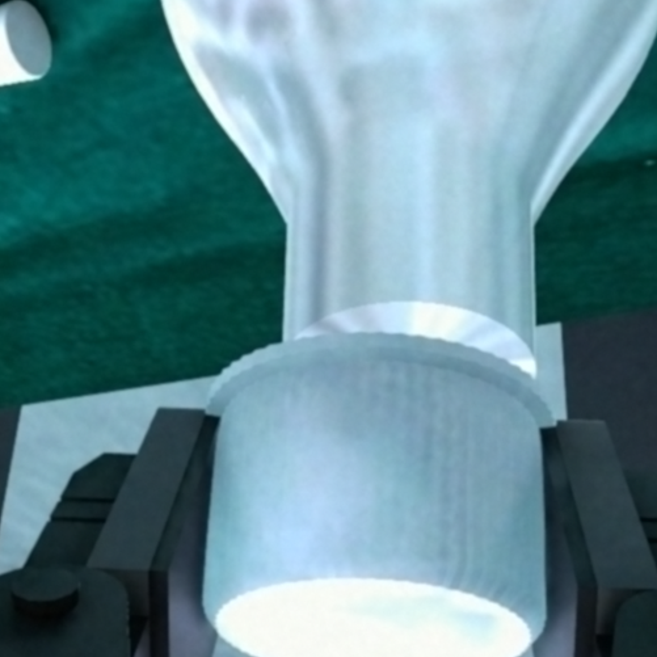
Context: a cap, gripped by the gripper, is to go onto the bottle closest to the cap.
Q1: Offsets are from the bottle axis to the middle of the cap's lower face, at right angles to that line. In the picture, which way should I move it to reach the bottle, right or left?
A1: right
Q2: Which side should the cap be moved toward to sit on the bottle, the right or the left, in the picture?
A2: right
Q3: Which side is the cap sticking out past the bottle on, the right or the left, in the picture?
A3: left
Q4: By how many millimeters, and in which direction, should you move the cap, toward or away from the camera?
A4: 1.6 mm away from the camera
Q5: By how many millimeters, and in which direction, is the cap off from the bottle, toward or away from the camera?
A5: 1.6 mm toward the camera
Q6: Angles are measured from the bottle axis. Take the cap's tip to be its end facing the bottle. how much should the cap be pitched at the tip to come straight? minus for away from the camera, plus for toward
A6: -4°
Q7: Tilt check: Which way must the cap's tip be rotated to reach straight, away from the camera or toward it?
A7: The tip must be rotated 4° away from the camera.
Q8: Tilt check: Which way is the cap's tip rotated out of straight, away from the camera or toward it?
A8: The tip is rotated 4° toward the camera.
